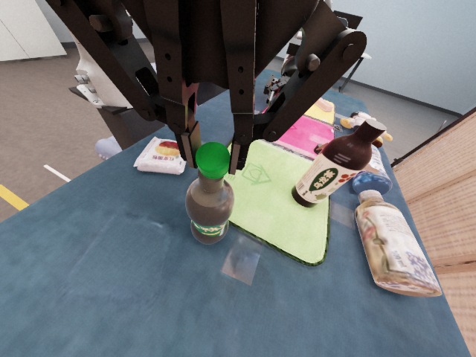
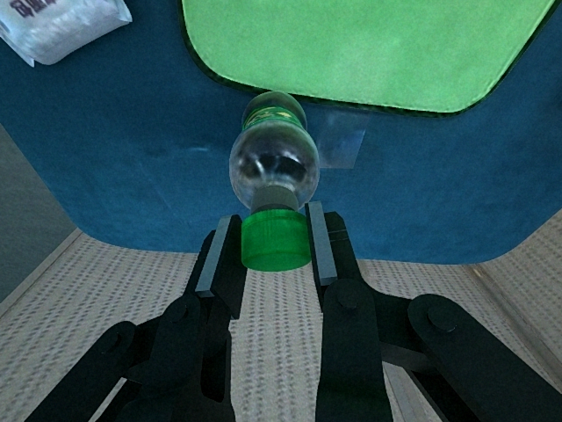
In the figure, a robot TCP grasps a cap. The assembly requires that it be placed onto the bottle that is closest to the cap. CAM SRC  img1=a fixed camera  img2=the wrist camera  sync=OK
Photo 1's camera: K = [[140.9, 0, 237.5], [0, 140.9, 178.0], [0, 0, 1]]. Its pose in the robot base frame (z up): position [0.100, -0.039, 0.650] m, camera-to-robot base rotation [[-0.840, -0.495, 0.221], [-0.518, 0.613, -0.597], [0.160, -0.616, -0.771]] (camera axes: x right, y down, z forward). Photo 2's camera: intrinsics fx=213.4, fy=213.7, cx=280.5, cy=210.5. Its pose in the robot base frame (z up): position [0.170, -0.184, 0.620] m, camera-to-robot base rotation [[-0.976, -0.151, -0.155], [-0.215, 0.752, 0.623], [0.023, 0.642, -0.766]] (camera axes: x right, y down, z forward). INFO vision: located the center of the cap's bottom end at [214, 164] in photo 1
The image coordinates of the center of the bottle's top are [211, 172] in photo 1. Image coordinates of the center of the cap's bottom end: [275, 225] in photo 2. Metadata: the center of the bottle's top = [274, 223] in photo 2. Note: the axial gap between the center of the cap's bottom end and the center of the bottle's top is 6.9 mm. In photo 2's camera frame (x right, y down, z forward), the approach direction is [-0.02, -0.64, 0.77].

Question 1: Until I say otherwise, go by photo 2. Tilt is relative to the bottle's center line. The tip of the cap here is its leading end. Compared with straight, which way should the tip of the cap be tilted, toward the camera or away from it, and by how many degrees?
Away from the camera, 20°

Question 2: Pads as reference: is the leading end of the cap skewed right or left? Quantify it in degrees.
0 degrees

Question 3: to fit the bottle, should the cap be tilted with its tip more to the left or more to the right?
right

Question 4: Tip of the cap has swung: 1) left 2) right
1

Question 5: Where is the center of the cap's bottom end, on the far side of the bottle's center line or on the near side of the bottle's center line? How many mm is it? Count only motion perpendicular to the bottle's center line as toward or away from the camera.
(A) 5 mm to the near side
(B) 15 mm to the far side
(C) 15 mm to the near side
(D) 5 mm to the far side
A
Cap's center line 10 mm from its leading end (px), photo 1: [213, 159]
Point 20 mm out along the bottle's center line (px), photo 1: [211, 157]
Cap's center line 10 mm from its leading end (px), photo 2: [276, 246]
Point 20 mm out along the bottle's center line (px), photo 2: [274, 256]
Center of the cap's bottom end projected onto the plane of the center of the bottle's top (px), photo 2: [275, 215]
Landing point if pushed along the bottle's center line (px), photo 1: [214, 169]
